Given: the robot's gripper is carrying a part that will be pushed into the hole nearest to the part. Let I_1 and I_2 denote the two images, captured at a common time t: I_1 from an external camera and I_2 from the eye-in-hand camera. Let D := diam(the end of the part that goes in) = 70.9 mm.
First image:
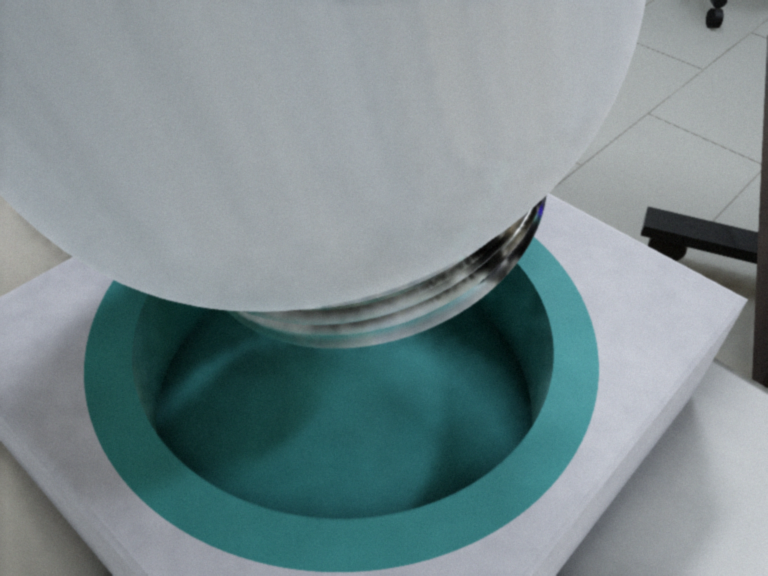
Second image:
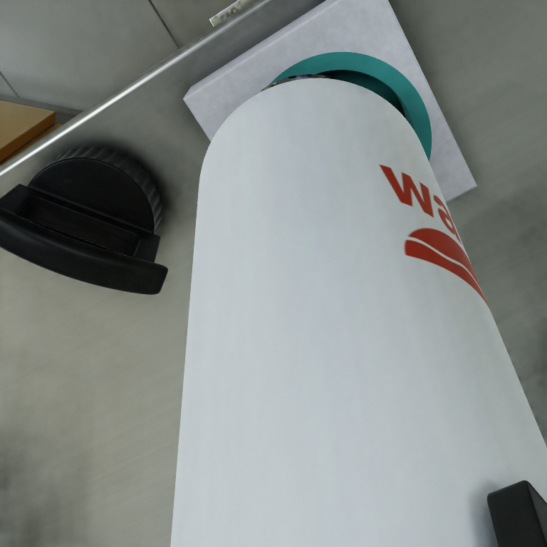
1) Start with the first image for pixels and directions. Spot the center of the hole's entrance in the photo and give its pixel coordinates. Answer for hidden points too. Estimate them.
[345, 324]
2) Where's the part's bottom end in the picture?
[366, 199]
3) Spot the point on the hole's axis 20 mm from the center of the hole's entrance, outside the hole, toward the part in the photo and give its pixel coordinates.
[345, 239]
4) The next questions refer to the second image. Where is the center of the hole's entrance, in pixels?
[337, 150]
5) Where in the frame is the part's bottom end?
[305, 140]
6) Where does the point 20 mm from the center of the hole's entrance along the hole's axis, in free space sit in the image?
[341, 162]
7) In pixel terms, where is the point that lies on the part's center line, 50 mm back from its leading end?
[315, 207]
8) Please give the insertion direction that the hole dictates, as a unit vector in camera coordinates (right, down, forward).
[0.00, -0.44, 0.90]
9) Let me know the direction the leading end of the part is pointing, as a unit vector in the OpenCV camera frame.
[-0.04, -0.67, 0.74]
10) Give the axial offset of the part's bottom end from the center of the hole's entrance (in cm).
1.36 cm
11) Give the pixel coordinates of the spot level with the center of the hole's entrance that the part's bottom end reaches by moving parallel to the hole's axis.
[304, 133]
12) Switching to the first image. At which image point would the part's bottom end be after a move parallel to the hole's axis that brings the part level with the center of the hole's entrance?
[365, 254]
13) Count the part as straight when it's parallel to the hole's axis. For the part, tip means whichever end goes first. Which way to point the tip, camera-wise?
Toward the camera.
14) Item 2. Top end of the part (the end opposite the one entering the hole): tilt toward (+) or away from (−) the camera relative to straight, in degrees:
7.0°
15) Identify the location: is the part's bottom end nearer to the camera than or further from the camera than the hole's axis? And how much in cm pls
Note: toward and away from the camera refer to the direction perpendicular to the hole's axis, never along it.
Further, 1.75 cm
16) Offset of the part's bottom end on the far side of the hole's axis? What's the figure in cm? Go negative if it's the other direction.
1.75
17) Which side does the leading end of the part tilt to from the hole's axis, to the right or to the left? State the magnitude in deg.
Right, 14.9°
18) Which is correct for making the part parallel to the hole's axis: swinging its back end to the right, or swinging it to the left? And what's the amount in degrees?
Right, 14.9°
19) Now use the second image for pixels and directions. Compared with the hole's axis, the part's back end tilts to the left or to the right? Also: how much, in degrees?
Right, 2.6°
